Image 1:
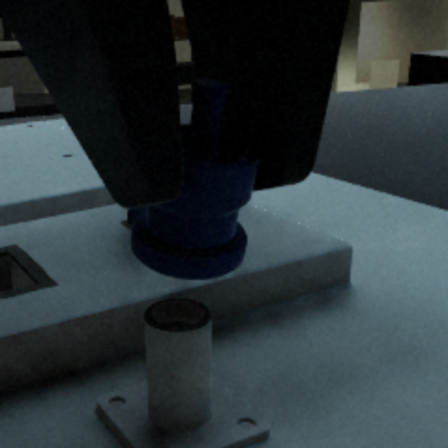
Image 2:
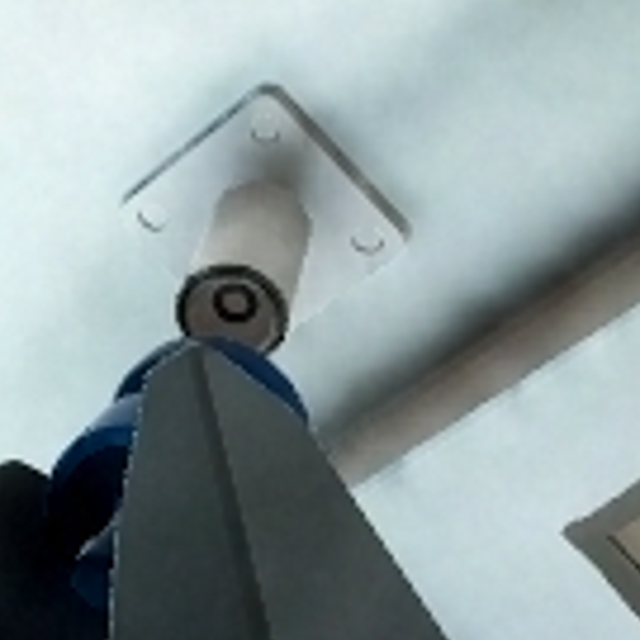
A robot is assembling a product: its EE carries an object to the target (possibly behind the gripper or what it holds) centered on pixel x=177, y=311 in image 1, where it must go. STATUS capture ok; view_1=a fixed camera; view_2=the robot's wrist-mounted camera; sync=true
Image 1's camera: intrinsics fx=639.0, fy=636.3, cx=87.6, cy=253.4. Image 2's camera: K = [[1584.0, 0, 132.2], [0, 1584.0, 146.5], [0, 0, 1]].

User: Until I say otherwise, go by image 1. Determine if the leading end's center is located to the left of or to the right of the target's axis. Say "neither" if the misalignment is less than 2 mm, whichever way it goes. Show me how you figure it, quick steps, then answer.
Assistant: Leading end at (186, 250), target at (177, 311)
Gap along the axis ≈ 6.0 mm
Pushed straight on, it lands at (187, 293)
Its miss has a component of 10.1 px to the right
Scale that way ≈ 7.85 px/mm
Offset = 10.1 / 7.85 = 1.3 mm
=> neither
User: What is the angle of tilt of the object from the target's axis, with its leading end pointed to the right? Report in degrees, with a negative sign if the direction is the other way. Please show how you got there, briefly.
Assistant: Leading end at (186, 250)
20 mm back along its center line: (207, 99)
If it were straight, that would be at (184, 93)
The difference has a component of 22.5 px to the right
At about 8.81 px/mm, that's 22.5 / 8.81 = 2.6 mm
Its tail end leans asin(2.6 / 20) = 7° that way, so its leading end points to the left
=> -7
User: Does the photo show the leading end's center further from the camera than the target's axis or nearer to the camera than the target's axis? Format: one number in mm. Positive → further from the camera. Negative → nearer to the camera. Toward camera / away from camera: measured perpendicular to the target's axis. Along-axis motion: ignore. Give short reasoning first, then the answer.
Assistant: Image 1: leading end at (186, 250), target at (177, 311)
Image 2: leading end at (215, 428), target at (230, 318)
Let g be the gap along the axis, d the offset away from image 1's camera, and s the offset to the right in image 1
s ≈ 1.3 mm
In image 1 it looks 7.9 mm out along the axis: 0.89 g + 0.45 d = 7.9
In image 2 it looks 7.8 mm out along the axis: 0.51 g + 0.77 d + 0.39 s = 7.8
Solving: g = 6.1 mm, d = 5.4 mm
=> 5.4
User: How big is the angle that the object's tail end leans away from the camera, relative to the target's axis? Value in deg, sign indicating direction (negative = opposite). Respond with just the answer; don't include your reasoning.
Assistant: -9
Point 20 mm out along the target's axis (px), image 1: (174, 154)
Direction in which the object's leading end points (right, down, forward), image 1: [-0.04, 0.85, 0.52]
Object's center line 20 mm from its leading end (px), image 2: (109, 567)
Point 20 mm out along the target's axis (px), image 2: (179, 475)
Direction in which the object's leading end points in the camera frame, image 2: [0.36, -0.25, 0.90]
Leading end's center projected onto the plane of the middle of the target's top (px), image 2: (228, 384)
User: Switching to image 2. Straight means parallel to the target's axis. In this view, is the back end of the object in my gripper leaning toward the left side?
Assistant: Yes
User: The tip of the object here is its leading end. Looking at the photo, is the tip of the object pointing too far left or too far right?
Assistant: It's pointing too far right.
